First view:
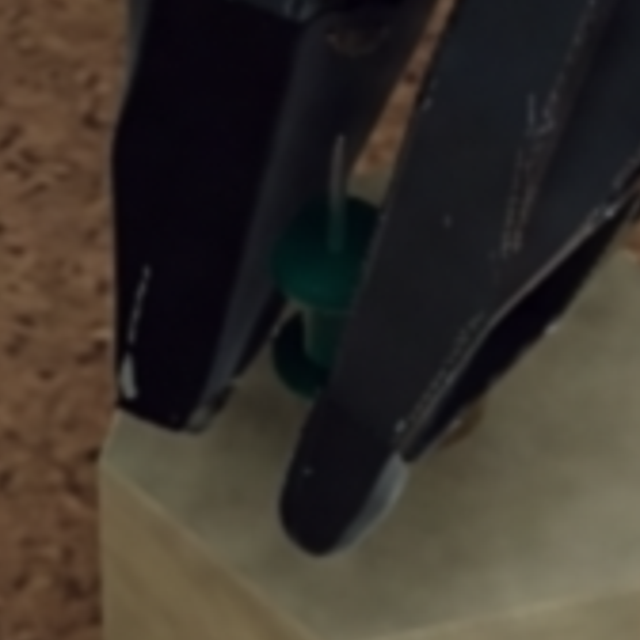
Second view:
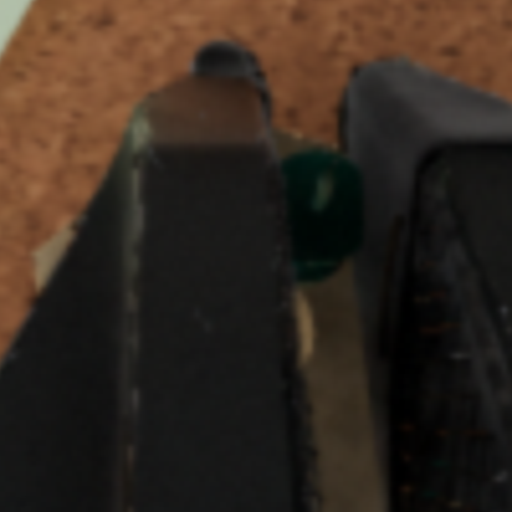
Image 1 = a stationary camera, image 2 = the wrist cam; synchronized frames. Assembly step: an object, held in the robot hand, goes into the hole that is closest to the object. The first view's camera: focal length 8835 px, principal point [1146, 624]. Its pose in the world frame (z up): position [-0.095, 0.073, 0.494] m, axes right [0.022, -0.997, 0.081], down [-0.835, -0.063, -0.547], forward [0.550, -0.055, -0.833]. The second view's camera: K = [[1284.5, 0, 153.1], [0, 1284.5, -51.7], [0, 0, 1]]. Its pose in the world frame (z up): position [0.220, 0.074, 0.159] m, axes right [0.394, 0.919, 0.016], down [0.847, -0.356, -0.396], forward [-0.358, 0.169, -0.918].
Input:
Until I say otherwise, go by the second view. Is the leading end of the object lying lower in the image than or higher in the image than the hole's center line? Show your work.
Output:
Leading end at [302, 240], hole at [258, 329]
Gap along the axis ≈ 8.2 mm
Pushed straight in, it lands at [290, 259]
Its miss has a component of 70.3 px toward the top of the picture
Scale that way ≈ 12.38 px/mm
Offset = 70.3 / 12.38 = 5.7 mm
Answer: Higher
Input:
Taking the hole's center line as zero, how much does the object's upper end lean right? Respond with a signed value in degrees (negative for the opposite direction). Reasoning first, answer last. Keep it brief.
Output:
Leading end at [302, 240]
20 mm back along its center line: [329, 178]
If it were straight, that would be at [340, 182]
The difference has a component of 10.6 px left
At about 15.69 px/mm, that's 10.6 / 15.69 = 0.7 mm
Its upper end leans asin(0.7 / 20) = 2° that way, so its leading end points right
Answer: -2
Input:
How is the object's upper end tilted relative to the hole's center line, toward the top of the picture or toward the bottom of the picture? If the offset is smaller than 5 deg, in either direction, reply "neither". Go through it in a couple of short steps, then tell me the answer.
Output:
Leading end at [302, 240]
20 mm back along its center line: [329, 178]
If it were straight, that would be at [340, 182]
The difference has a component of 4.3 px toward the top of the picture
At about 15.59 px/mm, that's 4.3 / 15.59 = 0.3 mm
Its upper end leans asin(0.3 / 20) = 1° that way, so its leading end points toward the bottom of the picture
Answer: neither
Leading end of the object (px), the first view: [329, 364]
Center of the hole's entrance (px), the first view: [414, 391]
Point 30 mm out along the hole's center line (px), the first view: [420, 99]
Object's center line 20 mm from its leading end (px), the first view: [339, 175]
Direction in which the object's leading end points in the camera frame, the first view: [-0.11, 0.52, 0.85]
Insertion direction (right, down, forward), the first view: [-0.08, 0.55, 0.83]
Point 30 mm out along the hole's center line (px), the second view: [302, 268]
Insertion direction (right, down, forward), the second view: [-0.02, 0.40, 0.92]
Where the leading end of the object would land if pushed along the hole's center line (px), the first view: [329, 441]
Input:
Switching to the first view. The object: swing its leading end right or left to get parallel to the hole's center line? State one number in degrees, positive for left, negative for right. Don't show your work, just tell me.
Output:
-1
